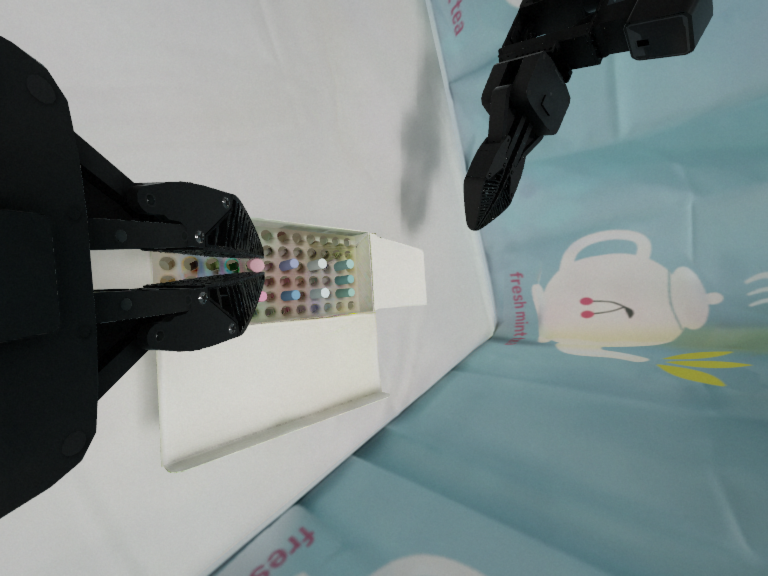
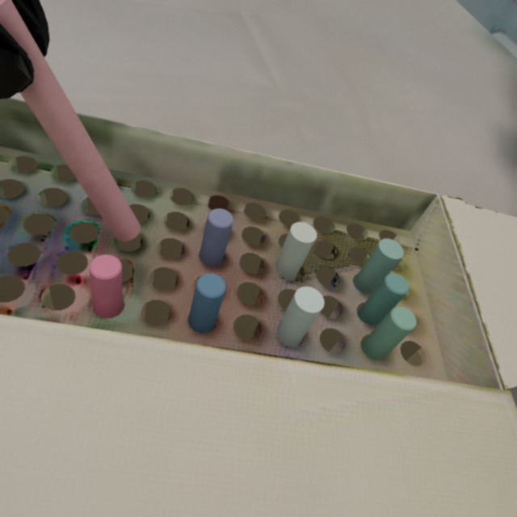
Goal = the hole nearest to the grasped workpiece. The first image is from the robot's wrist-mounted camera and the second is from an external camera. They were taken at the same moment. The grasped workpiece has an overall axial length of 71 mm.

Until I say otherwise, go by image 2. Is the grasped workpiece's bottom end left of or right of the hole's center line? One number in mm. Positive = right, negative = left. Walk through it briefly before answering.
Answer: Leading end at (127, 230), hole at (128, 240)
Gap along the axis ≈ 4.8 mm
Pushed straight in, it lands at (127, 240)
Its miss has a component of 1.1 px left
Scale that way ≈ 3.24 px/mm
Offset = 1.1 / 3.24 = 0.3 mm
=> -0.3
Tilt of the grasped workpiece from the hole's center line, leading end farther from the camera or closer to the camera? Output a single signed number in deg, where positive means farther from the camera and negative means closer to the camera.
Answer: +3
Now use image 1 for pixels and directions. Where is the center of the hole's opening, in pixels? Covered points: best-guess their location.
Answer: (251, 265)
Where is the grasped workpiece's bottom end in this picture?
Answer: (252, 264)
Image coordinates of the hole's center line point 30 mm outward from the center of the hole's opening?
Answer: (267, 260)
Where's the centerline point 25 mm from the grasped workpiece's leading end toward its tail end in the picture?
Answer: (254, 264)
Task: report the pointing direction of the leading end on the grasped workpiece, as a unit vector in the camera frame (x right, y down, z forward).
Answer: [-0.40, -0.07, 0.91]
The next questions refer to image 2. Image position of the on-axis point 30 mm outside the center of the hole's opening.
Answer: (129, 169)
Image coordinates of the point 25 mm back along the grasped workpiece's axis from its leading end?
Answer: (93, 174)
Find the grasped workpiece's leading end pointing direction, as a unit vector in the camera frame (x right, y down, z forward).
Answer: [0.11, 0.54, 0.84]
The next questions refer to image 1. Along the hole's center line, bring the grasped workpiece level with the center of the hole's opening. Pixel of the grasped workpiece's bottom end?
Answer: (250, 265)
